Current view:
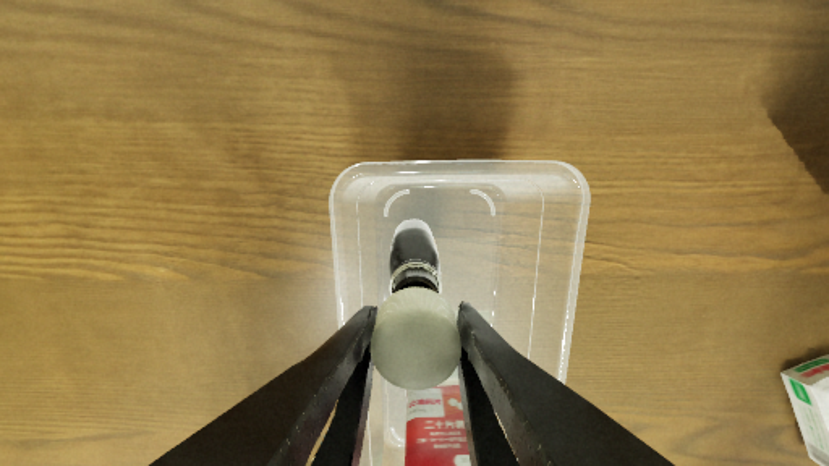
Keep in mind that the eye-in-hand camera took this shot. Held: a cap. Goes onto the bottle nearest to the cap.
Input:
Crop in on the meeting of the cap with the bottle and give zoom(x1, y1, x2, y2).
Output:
zoom(310, 220, 490, 400)
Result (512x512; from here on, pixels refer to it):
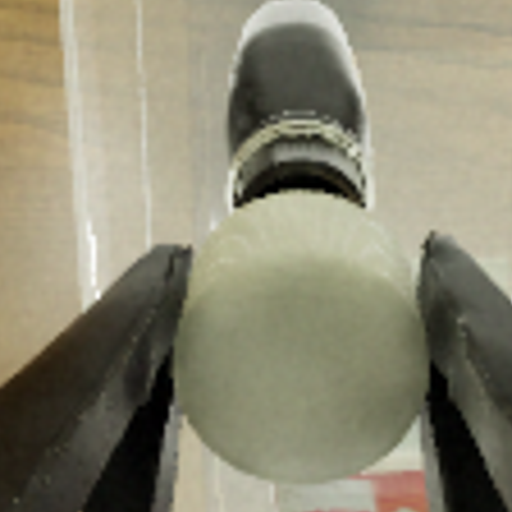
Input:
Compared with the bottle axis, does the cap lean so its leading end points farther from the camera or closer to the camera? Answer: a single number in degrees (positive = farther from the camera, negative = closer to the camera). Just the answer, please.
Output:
2
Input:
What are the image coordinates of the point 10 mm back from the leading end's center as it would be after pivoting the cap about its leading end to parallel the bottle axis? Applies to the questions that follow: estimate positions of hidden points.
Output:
(302, 346)
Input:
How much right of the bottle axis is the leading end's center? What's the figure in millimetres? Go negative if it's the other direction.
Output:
-0.1
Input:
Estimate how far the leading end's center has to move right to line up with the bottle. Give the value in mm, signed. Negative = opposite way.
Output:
0.1
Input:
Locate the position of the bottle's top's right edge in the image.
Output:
(369, 222)
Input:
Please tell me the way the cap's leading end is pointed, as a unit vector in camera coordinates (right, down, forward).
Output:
[0.01, -0.19, 0.98]
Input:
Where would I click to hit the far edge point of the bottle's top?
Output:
(302, 286)
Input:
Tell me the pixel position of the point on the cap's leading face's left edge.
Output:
(189, 298)
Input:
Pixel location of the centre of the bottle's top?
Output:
(301, 224)
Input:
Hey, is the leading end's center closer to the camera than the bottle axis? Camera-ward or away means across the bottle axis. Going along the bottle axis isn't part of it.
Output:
yes
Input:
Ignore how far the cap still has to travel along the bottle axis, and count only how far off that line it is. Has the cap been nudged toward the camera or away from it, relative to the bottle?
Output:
Toward it
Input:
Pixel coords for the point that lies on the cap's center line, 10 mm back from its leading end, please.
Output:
(301, 344)
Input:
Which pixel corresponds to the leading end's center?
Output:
(301, 297)
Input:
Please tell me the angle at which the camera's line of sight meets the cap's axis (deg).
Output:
31
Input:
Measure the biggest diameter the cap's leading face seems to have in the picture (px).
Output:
225
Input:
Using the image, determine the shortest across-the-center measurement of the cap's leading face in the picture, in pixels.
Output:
207
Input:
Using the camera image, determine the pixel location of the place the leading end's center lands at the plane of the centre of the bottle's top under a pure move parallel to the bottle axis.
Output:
(299, 189)
